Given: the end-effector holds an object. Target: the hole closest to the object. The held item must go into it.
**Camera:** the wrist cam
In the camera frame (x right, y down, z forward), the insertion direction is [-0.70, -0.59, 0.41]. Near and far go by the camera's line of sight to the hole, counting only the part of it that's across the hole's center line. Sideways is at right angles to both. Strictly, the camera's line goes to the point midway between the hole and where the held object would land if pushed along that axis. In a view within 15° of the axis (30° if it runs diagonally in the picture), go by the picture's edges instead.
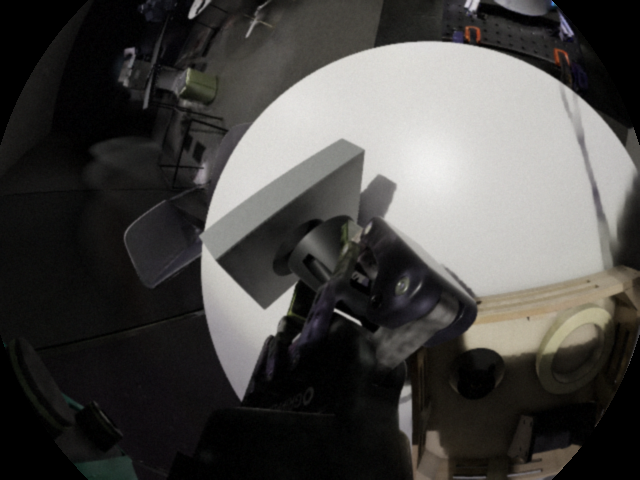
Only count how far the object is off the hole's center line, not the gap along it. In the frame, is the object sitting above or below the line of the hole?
Above
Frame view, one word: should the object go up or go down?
down
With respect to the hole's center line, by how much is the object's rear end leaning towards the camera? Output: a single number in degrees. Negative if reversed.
0
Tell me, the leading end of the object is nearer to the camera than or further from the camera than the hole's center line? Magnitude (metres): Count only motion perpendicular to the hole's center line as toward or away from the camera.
0.0209 m nearer
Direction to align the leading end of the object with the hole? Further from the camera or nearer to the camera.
further
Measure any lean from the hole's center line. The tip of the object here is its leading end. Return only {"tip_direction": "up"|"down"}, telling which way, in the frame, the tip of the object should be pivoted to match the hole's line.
{"tip_direction": "down"}
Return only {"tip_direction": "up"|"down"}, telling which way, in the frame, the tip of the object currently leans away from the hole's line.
{"tip_direction": "up"}
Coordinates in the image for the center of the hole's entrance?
[301, 248]
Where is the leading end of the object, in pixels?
[322, 245]
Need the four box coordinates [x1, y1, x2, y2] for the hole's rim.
[272, 218, 326, 276]
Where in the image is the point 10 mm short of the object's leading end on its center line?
[330, 255]
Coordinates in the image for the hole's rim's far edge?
[312, 257]
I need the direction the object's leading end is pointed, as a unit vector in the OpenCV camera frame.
[-0.58, -0.69, 0.42]
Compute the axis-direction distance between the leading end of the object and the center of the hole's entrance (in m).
0.0225
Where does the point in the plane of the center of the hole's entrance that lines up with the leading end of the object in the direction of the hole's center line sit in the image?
[303, 229]
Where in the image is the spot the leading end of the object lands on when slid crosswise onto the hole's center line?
[318, 264]
